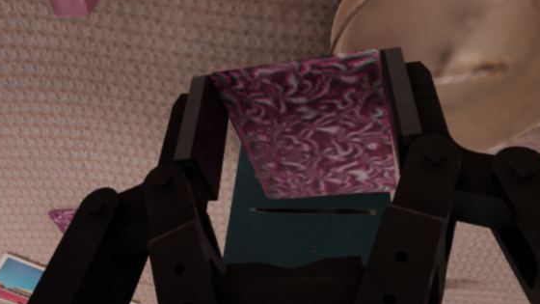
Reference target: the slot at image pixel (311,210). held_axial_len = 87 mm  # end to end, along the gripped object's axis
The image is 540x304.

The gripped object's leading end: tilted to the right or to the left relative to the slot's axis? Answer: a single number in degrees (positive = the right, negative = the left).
+8
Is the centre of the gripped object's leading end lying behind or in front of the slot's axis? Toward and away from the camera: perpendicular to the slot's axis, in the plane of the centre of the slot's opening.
In front
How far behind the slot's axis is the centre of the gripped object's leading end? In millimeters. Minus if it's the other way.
-20.5
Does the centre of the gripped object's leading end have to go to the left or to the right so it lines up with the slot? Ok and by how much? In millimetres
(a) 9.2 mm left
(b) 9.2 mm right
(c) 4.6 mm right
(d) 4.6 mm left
a
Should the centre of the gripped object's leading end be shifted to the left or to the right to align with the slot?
Left
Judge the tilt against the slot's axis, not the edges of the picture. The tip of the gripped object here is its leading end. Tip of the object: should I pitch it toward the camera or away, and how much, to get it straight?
Toward, 9°
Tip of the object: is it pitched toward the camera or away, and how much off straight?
Away, 9°
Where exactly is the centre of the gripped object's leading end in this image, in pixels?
(330, 194)
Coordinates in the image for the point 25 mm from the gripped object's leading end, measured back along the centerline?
(321, 164)
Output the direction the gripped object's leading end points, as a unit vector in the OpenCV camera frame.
[0.25, 0.69, 0.68]
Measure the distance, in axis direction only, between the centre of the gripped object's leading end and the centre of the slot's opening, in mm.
39.0
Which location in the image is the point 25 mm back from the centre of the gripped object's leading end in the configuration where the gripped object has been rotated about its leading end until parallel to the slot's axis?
(330, 156)
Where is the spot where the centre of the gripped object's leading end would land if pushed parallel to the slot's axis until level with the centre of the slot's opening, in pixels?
(331, 246)
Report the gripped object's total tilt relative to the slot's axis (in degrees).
12
